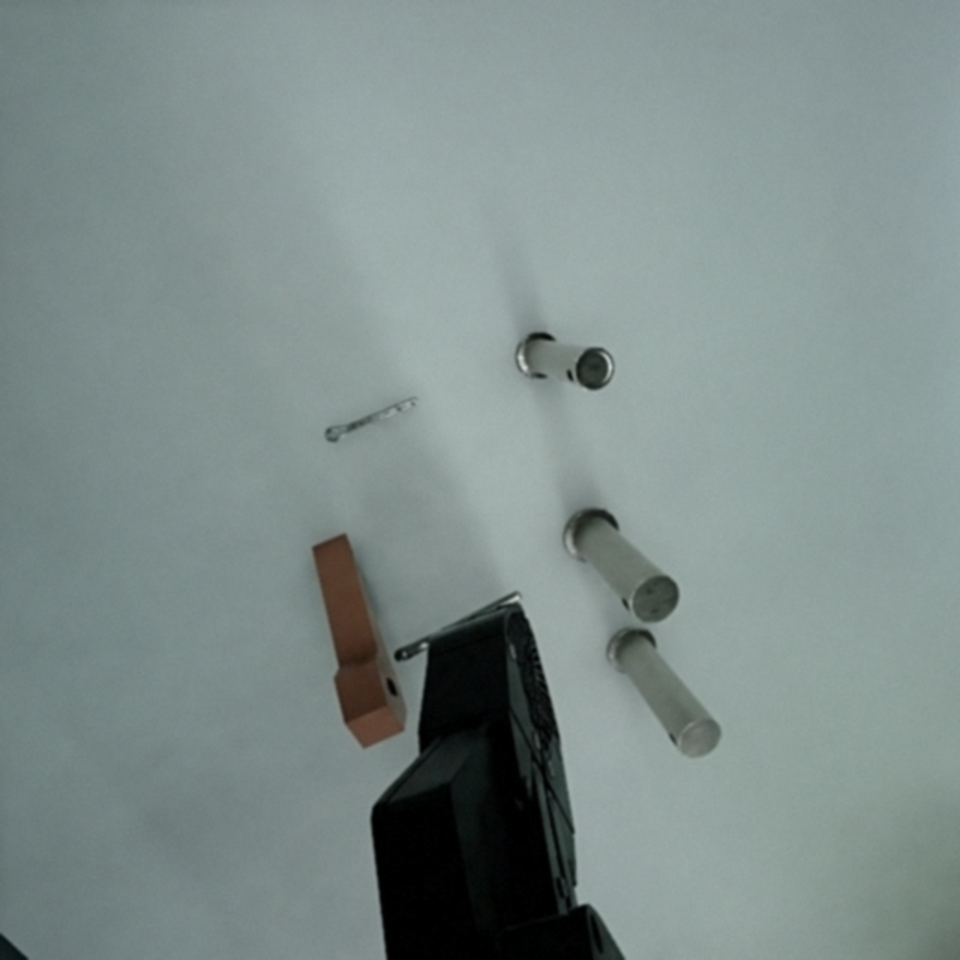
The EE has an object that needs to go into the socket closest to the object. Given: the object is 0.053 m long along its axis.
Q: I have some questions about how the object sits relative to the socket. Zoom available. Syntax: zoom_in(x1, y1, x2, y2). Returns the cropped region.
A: zoom_in(330, 580, 480, 730)
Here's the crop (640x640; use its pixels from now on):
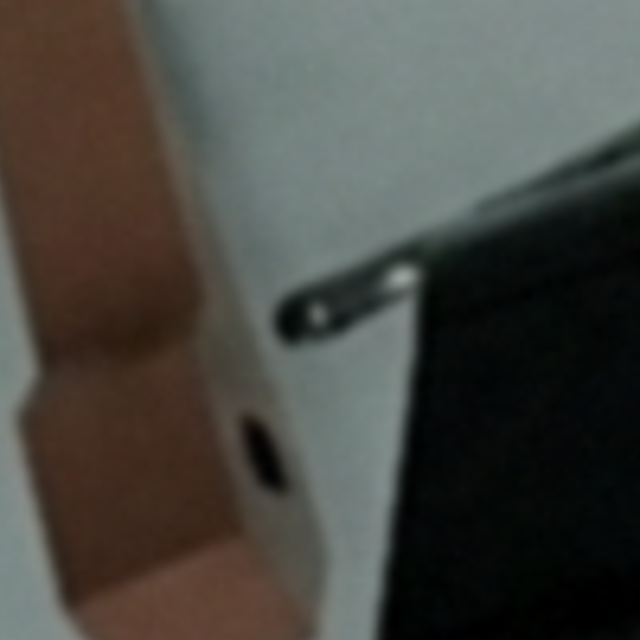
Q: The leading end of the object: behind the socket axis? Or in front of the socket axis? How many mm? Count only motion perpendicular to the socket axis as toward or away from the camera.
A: Unclear from this view: somewhere between 6.0 mm in front and 5.0 mm behind. I'd look again from closer, or from another side.
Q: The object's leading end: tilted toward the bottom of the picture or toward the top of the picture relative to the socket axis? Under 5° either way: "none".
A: none
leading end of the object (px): (277, 332)
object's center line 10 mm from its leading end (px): (379, 281)
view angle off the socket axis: 77°
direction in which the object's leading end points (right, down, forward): [-0.90, 0.44, -0.07]
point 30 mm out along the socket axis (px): (575, 317)
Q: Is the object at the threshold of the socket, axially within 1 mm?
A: no
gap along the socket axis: 5.3 mm
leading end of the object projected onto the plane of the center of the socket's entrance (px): (222, 357)
